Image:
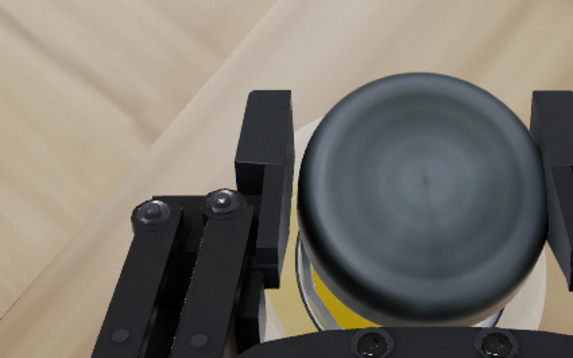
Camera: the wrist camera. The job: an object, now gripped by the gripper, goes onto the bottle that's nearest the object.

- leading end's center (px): (419, 207)
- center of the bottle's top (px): (398, 252)
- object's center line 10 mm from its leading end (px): (424, 187)
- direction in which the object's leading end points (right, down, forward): [0.00, 0.53, 0.84]
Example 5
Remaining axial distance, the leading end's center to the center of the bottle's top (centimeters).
Hard to tell from nearly end-on: about 0.80 to 2.80 cm. A side view would settle it.
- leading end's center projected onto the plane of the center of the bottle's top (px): (412, 212)
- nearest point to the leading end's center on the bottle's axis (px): (404, 249)
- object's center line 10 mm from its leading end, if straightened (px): (425, 202)
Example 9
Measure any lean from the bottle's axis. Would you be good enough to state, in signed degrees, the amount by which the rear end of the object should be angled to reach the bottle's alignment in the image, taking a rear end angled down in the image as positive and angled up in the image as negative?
+14°
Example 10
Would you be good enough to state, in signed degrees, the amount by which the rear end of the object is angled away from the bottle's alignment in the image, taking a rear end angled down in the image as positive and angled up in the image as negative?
-14°
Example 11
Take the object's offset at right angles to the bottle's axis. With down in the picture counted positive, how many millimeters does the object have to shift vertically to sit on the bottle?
6.9 mm
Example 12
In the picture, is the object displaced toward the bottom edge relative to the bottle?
No
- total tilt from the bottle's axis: 14 deg
